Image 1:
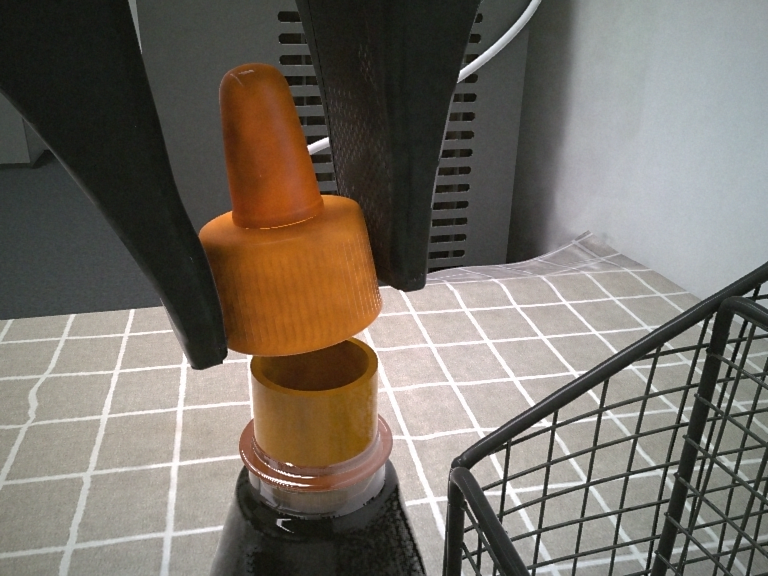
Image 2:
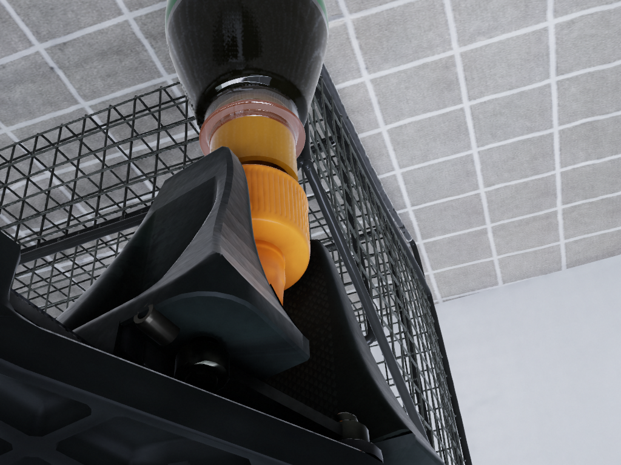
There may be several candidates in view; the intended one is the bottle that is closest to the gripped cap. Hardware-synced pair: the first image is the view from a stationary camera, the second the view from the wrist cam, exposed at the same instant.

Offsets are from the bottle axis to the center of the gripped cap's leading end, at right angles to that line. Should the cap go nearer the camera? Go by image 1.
No
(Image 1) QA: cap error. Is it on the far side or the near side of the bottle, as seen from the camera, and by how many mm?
Near side, 1 mm
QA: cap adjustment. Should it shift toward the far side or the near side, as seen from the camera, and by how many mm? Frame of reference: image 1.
Far side, 1 mm
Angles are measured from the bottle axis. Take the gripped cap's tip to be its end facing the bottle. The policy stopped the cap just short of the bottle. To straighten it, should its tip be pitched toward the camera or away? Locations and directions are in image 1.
Its tip should be pitched away from the camera.
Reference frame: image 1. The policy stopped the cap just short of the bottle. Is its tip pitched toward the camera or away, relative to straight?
Its tip is pitched toward the camera.
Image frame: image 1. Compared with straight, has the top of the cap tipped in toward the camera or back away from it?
It has tipped 3 degrees back away from the camera.
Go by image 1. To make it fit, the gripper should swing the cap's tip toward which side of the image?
Left
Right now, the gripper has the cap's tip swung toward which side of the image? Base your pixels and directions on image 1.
Right
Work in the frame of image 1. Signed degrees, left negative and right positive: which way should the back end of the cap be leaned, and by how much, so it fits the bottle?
+9°
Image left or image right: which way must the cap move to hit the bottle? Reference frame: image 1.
Image right
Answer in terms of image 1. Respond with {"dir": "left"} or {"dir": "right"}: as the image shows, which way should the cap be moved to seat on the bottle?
{"dir": "right"}
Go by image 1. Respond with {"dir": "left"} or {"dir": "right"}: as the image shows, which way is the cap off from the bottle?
{"dir": "left"}
